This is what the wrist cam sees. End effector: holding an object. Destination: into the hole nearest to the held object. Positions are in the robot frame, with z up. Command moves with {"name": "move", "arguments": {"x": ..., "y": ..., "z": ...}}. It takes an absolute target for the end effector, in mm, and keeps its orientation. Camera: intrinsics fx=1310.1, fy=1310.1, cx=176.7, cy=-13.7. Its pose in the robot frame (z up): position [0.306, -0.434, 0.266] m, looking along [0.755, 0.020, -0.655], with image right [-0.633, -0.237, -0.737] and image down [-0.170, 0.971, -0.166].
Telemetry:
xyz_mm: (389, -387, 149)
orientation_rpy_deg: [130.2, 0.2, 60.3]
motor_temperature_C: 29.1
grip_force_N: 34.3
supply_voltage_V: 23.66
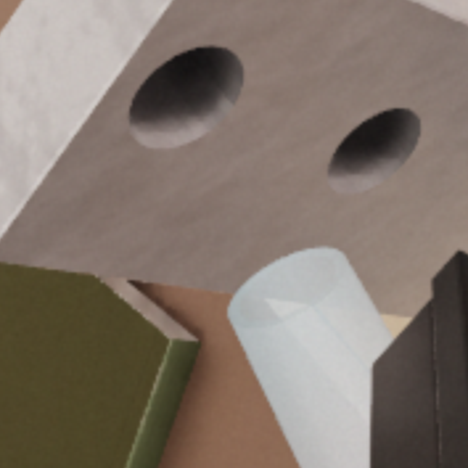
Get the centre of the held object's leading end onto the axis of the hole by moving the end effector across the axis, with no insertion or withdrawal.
{"name": "move", "arguments": {"x": 388, "y": -390, "z": 147}}
